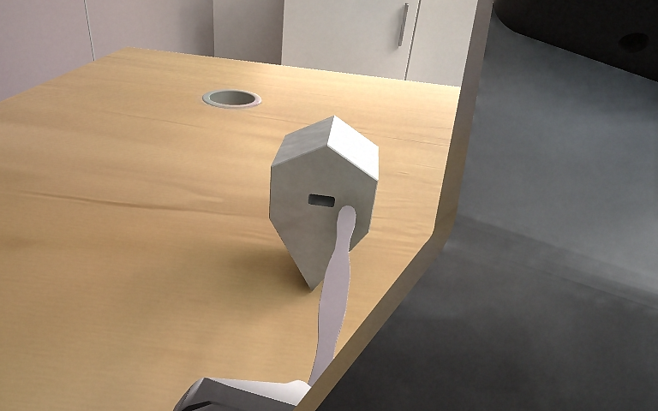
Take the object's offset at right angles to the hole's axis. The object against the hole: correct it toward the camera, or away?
away

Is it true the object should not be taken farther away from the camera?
No

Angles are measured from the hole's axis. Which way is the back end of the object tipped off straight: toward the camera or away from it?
The back end is tipped away from the camera.

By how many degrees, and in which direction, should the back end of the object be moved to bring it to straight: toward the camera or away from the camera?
2°, toward the camera

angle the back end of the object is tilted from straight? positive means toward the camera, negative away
-2°

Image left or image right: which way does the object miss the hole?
Image right
